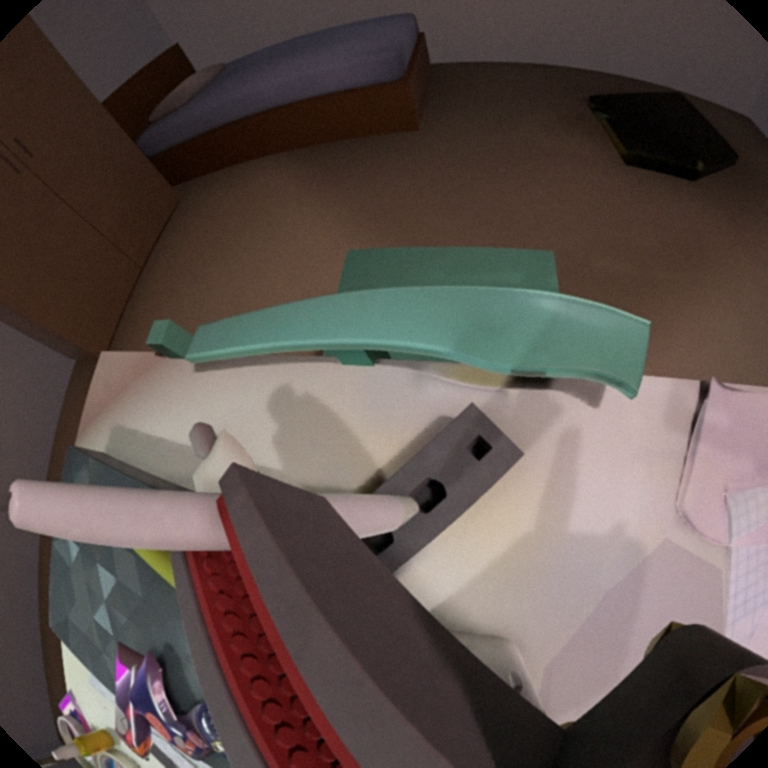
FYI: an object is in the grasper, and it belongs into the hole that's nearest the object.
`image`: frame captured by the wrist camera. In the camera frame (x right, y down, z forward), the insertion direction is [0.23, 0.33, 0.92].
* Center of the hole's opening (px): [427, 495]
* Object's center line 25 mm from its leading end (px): [386, 513]
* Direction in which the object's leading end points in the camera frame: [0.40, 0.29, 0.87]
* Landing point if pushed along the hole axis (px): [413, 510]
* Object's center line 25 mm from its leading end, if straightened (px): [398, 511]
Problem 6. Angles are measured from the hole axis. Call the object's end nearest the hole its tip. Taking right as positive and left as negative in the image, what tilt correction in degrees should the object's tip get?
-10°
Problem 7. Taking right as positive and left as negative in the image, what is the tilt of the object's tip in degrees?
10°
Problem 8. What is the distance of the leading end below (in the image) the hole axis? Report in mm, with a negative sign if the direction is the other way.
7
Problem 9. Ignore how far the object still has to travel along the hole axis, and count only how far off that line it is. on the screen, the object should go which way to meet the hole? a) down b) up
b
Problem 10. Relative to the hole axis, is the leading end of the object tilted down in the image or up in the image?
Up
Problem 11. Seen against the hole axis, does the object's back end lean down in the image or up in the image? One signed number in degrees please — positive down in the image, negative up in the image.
2
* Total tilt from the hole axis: 10°
